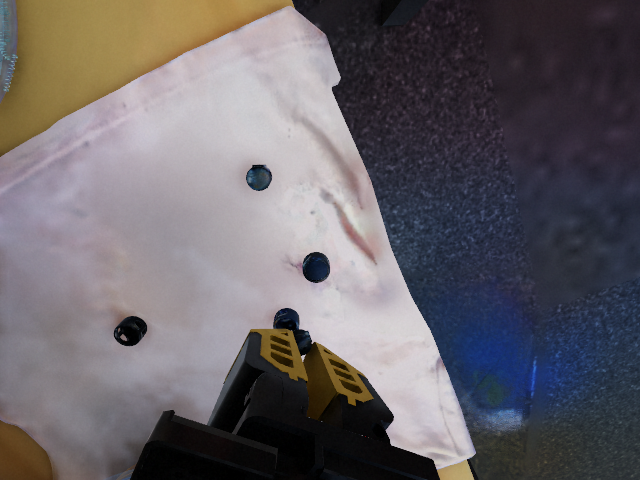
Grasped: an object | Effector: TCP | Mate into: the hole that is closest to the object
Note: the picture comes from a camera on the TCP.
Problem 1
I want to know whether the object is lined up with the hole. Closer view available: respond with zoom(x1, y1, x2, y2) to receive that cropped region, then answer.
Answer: zoom(250, 300, 350, 400)
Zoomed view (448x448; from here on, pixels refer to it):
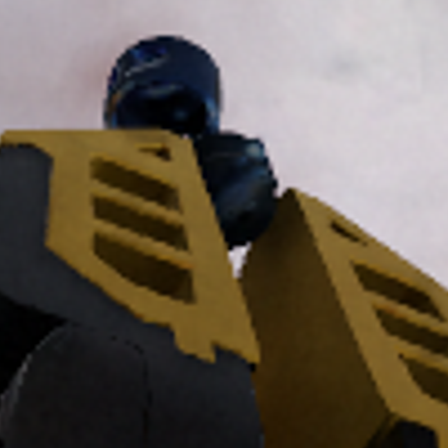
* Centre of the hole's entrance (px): (161, 123)
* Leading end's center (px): (222, 177)
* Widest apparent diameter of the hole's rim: 96 px
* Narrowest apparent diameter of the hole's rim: 80 px
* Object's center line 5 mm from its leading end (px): (225, 195)
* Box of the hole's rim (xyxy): [113, 83, 208, 163]
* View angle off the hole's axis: 36 degrees
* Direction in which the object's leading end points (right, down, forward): [-0.12, -0.17, 0.98]
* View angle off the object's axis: 27 degrees
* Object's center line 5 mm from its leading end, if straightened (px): (221, 201)
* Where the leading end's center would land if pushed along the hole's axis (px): (225, 126)
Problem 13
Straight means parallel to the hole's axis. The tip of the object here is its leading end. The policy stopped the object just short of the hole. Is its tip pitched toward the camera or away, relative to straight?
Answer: Its tip is pitched away from the camera.
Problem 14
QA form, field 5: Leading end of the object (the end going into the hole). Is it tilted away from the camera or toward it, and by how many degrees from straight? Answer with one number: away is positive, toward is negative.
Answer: 11°
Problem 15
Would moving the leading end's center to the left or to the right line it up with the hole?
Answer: Left
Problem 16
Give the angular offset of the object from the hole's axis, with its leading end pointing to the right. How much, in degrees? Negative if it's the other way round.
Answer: -4
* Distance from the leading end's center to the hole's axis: 8.9 mm
